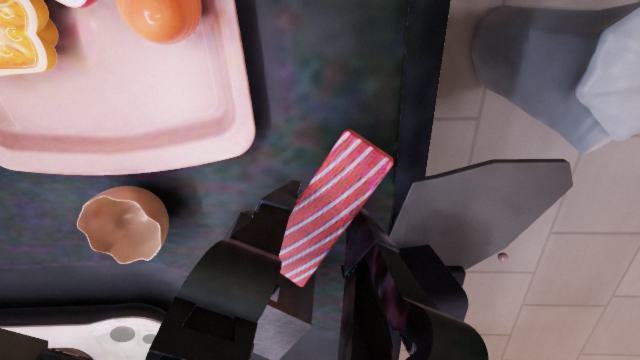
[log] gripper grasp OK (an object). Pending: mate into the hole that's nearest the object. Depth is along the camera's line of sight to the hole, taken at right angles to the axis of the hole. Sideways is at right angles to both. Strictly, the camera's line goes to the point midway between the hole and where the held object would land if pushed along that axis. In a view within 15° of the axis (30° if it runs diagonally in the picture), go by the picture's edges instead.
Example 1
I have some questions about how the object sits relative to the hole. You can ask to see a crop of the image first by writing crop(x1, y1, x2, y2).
crop(140, 80, 420, 360)
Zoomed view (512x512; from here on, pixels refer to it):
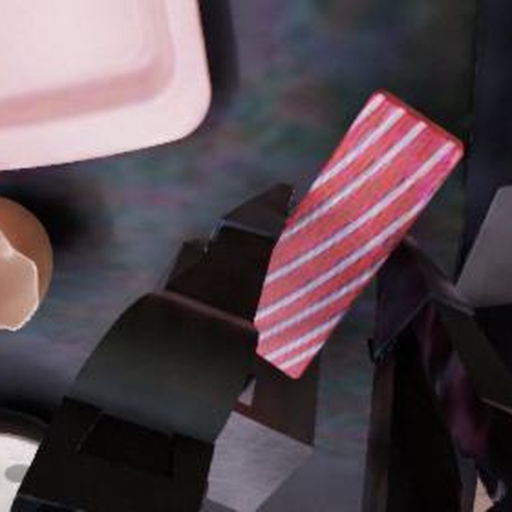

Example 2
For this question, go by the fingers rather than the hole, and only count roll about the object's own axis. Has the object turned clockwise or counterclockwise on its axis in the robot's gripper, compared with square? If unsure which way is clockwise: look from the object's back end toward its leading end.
clockwise

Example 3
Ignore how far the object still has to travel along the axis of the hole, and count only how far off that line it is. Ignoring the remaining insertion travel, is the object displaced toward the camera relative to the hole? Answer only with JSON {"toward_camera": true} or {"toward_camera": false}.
{"toward_camera": false}

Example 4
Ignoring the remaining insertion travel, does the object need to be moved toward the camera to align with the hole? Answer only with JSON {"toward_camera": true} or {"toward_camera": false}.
{"toward_camera": true}

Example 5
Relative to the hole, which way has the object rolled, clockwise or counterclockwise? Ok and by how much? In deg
clockwise, 15°

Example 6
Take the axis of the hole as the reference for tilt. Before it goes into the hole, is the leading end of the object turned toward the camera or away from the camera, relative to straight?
toward

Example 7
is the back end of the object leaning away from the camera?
yes

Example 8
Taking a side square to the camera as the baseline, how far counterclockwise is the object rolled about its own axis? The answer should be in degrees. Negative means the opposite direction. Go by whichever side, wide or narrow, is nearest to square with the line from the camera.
2
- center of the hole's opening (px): (212, 371)
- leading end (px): (262, 345)
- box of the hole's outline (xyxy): [164, 336, 256, 406]
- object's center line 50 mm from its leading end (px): (364, 199)
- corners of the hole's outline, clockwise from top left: (175, 336), (256, 375), (250, 406), (164, 366)
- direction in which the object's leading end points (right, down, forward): [-0.53, 0.80, 0.29]
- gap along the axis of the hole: 0.0126 m
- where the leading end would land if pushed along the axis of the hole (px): (240, 373)
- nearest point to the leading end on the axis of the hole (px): (234, 342)
